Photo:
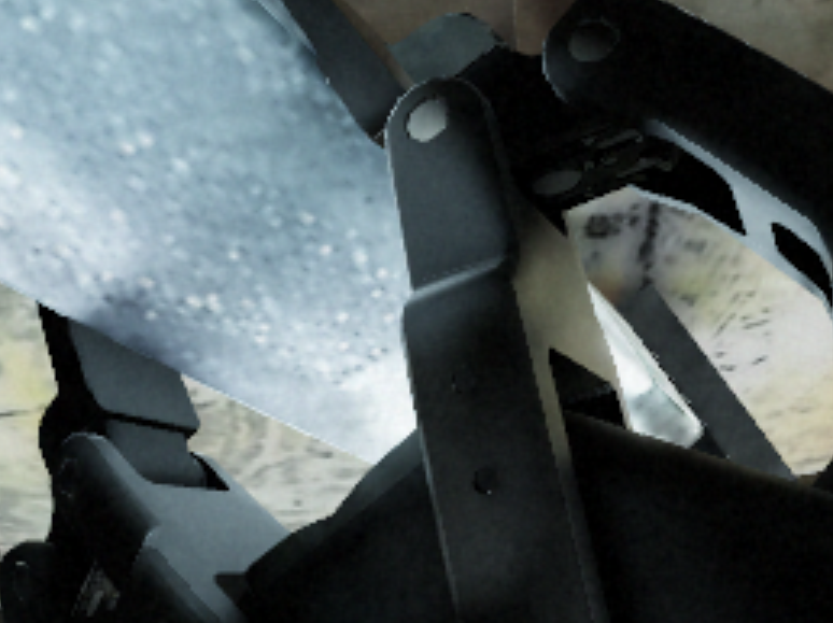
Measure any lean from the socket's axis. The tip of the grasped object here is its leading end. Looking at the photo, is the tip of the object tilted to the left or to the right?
To the right.
